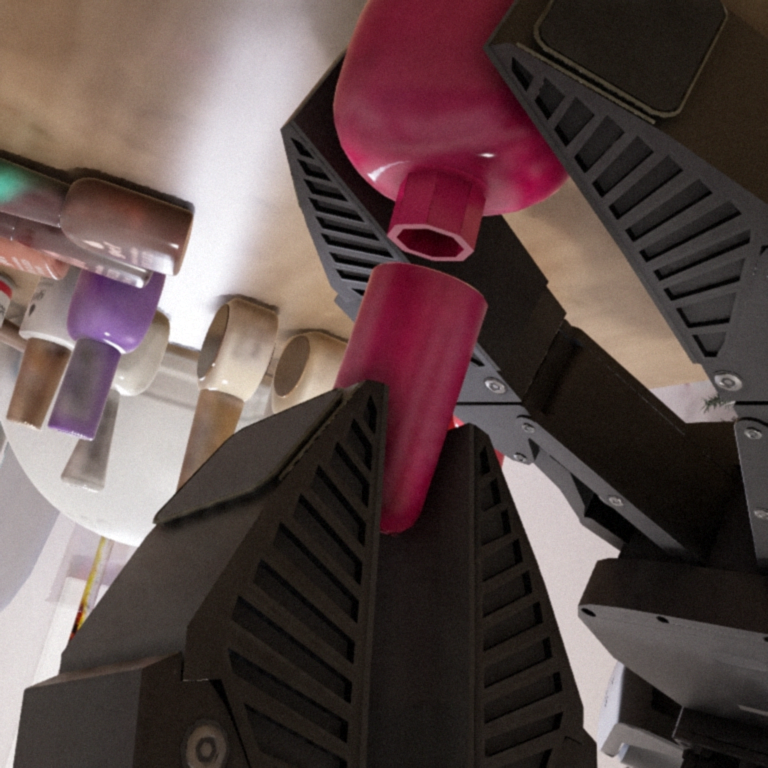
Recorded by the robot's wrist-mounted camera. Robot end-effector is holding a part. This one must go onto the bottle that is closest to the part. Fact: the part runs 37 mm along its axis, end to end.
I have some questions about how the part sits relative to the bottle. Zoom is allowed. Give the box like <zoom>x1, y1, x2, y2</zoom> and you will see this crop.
<zoom>300, 210, 570, 480</zoom>
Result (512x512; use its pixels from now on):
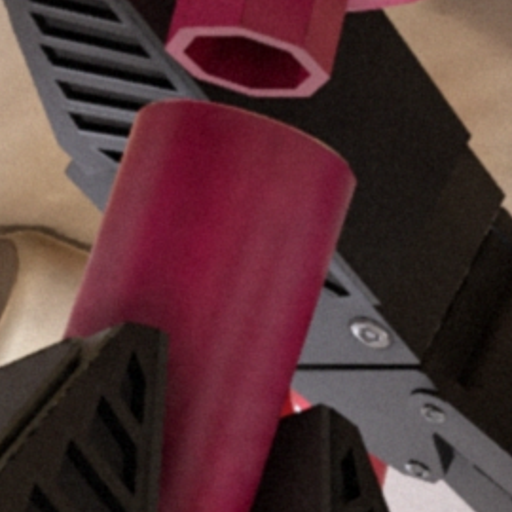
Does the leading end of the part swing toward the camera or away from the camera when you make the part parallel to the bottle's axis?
Away
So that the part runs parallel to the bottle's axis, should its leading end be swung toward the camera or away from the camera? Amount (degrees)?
Away, 4 degrees
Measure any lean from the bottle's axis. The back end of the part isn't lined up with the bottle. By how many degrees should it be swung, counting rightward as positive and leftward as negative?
+4°
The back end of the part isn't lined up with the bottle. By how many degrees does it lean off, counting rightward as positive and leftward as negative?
-4°
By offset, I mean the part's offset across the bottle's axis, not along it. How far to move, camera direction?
2.5 mm away from the camera.
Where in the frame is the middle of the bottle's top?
[247, 64]
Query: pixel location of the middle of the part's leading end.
[248, 144]
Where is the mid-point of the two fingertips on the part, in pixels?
[120, 429]
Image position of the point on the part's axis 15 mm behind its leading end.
[189, 323]
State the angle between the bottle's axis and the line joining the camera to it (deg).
68 degrees
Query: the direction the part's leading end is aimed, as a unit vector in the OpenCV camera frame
[0.31, -0.94, 0.16]
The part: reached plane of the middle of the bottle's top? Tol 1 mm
No
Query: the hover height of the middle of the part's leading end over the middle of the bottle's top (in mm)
7.5 mm
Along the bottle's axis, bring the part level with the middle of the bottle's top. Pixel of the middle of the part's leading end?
[269, 57]
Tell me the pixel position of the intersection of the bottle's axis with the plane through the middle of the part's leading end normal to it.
[225, 149]
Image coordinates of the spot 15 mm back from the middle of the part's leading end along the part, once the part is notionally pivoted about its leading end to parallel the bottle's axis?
[203, 324]
